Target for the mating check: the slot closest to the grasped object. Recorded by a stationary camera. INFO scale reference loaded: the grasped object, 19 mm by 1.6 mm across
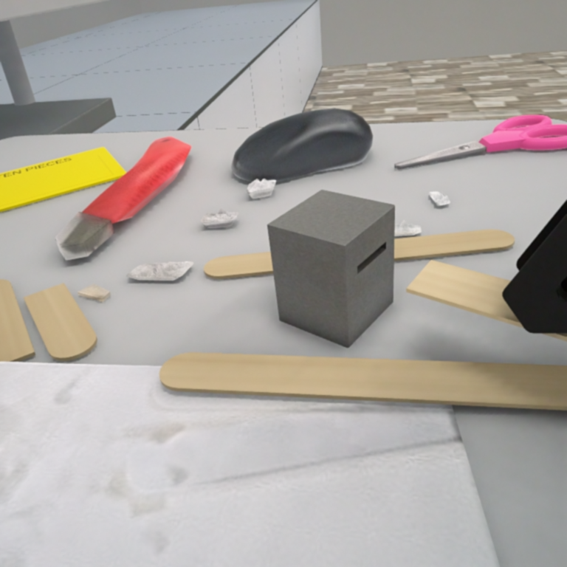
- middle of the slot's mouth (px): (372, 257)
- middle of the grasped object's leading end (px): (419, 275)
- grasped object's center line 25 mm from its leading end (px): (491, 295)
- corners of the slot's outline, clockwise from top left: (357, 266), (386, 241), (386, 249), (357, 274)
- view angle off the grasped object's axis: 70°
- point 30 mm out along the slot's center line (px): (450, 279)
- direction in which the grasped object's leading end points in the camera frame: [-0.78, -0.27, 0.56]
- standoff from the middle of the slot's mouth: 18.9 mm
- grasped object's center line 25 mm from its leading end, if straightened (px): (491, 296)
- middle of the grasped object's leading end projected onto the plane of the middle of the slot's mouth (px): (371, 261)
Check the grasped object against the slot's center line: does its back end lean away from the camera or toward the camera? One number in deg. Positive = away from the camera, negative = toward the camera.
0
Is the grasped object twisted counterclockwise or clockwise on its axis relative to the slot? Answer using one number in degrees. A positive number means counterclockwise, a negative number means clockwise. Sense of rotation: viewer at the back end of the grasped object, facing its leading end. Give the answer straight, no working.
4
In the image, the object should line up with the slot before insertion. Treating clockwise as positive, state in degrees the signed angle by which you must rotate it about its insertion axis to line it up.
+4°
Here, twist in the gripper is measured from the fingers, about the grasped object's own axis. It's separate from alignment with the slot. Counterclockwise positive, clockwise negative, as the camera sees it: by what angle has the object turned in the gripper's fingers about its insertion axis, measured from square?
15°
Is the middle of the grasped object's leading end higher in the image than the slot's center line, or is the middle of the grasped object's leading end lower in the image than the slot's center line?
lower
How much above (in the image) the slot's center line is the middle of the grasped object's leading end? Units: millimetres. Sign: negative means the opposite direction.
-1.7
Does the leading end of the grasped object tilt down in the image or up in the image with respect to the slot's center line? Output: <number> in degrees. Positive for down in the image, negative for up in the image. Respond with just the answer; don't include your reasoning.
0
